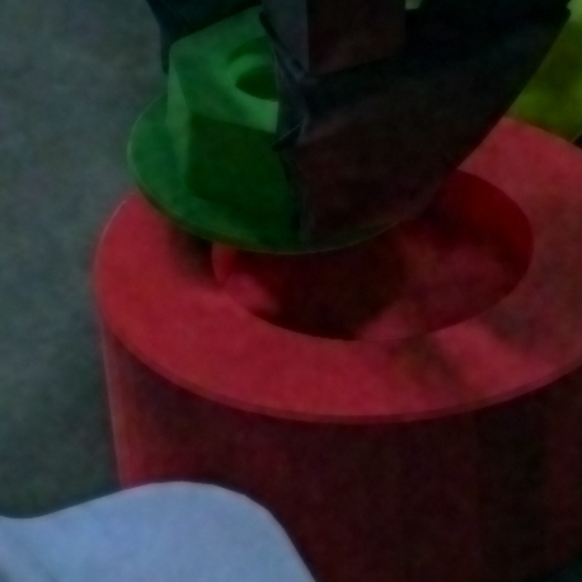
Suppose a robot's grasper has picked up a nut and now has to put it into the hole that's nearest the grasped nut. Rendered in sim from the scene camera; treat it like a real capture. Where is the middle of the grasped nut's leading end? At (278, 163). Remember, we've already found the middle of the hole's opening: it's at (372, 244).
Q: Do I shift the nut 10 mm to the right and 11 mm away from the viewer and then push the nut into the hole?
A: Not yet. That move goes the wrong way. Tilt the nut's back end 6.4 deg to the left and 4.5 deg away from the viewer, pivoting on its leading end. Shift the nut 10 mm to the right and 11 mm toward the viewer. Then push it straight in.
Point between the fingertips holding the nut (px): (261, 152)
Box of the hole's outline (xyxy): [212, 158, 533, 340]
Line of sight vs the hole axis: 55.7 deg
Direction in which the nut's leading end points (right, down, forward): [-0.05, 0.80, 0.59]
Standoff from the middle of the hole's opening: 5 mm
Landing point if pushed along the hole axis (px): (281, 197)
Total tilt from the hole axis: 7.8 deg
